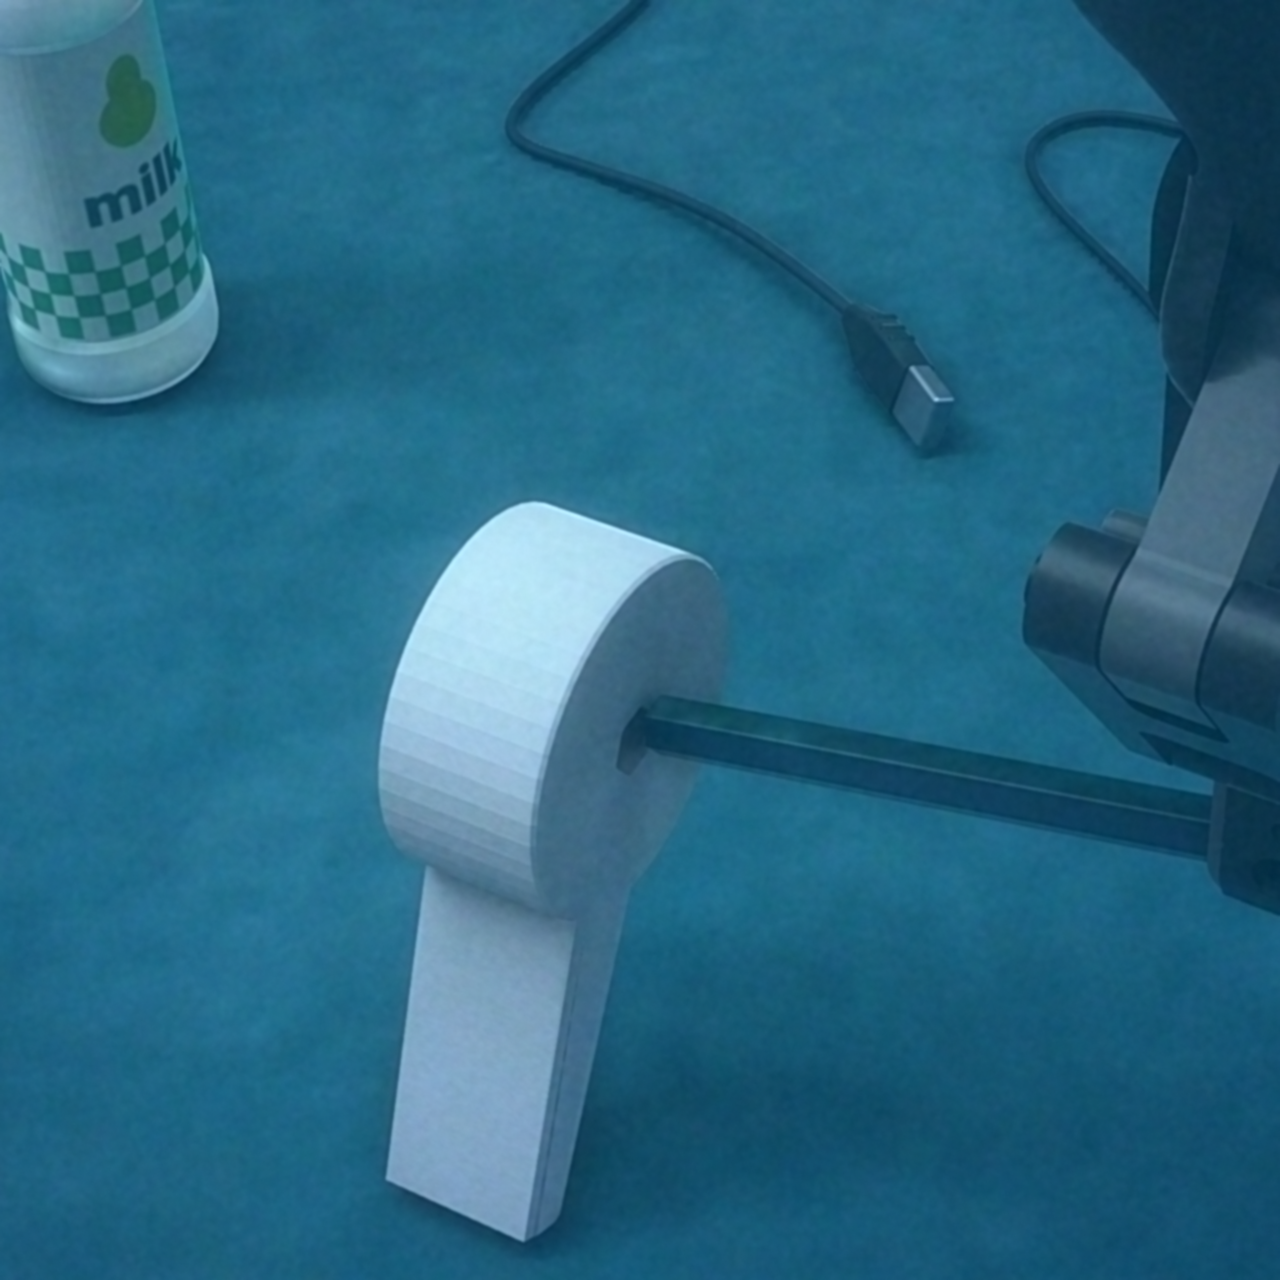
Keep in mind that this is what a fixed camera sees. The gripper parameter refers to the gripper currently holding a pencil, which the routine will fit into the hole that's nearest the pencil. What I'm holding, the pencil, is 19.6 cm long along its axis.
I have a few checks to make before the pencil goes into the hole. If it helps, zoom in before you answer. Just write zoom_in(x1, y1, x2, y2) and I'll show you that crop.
zoom_in(560, 600, 920, 960)
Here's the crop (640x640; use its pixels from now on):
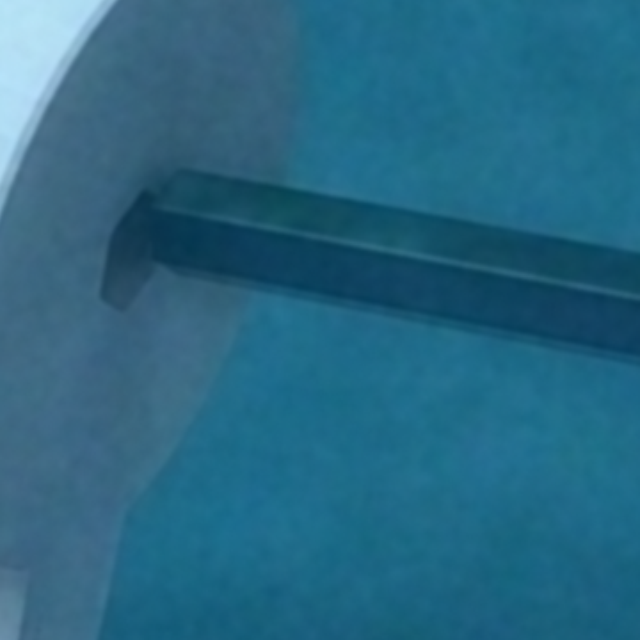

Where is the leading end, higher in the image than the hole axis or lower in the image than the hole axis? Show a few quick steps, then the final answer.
Leading end at [176, 220], hole at [135, 248]
Gap along the axis ≈ 2.2 mm
Pushed straight in, it lands at [151, 211]
Its miss has a component of 40.4 px up in the image
Scale that way ≈ 13.17 px/mm
Offset = 40.4 / 13.17 = 3.1 mm
Answer: higher

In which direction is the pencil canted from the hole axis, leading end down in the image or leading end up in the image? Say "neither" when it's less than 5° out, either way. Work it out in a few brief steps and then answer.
Leading end at [176, 220]
30 mm back along its center line: [516, 285]
If it were straight, that would be at [528, 351]
The difference has a component of 56.8 px up in the image
At about 13.64 px/mm, that's 56.8 / 13.64 = 4.2 mm
Its tail end leans asin(4.2 / 30) = 8° that way, so its leading end points down in the image
Answer: down

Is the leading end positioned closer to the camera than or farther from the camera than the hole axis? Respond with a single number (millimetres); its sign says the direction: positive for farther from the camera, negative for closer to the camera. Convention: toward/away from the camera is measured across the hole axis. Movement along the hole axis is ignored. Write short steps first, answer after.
Leading end at [176, 220], hole at [135, 248]
Gap along the axis ≈ 2.2 mm
Pushed straight in, it lands at [151, 211]
Its miss has a component of 1.9 px farther from the camera
Scale that way ≈ 5.15 px/mm
Offset = 1.9 / 5.15 = 0.4 mm
Answer: 0.4

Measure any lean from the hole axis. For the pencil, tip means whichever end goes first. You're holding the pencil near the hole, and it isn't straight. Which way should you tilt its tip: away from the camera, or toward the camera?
toward

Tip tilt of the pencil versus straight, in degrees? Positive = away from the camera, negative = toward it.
+10°
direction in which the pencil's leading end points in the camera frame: [-0.82, -0.14, 0.55]
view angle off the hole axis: 67°
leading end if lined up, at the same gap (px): [160, 258]
